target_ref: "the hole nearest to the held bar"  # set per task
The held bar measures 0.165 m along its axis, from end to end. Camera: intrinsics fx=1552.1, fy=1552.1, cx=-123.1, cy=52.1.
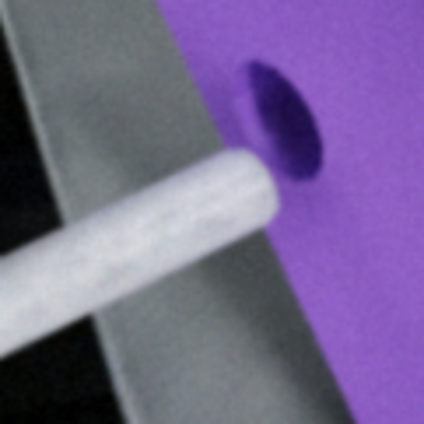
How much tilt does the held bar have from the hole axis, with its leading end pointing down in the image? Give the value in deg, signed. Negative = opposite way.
+4
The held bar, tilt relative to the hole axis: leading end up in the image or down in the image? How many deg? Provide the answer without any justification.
down, 4 degrees
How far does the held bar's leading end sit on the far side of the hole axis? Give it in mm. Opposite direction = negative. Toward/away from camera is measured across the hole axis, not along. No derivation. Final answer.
0
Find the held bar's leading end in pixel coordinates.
[258, 181]
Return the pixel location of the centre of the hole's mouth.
[276, 121]
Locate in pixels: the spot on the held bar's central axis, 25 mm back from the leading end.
[64, 273]
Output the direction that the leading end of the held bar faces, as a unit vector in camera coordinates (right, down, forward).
[0.89, -0.36, 0.29]
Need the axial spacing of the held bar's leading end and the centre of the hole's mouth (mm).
6 mm
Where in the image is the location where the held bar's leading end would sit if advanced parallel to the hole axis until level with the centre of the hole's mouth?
[299, 158]
